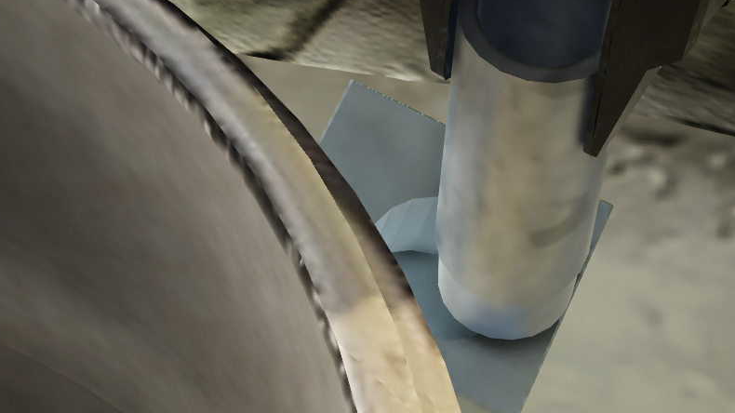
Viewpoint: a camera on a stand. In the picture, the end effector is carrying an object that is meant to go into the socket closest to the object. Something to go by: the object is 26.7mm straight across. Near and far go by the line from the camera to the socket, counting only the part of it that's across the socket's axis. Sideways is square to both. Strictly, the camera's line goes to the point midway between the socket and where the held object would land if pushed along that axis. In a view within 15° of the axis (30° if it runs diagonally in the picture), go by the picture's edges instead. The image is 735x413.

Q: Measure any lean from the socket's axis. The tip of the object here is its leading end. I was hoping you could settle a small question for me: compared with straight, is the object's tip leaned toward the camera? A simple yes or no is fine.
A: Yes
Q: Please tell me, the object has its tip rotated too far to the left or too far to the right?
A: Too far to the right.
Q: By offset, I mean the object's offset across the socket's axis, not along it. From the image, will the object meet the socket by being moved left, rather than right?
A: Yes
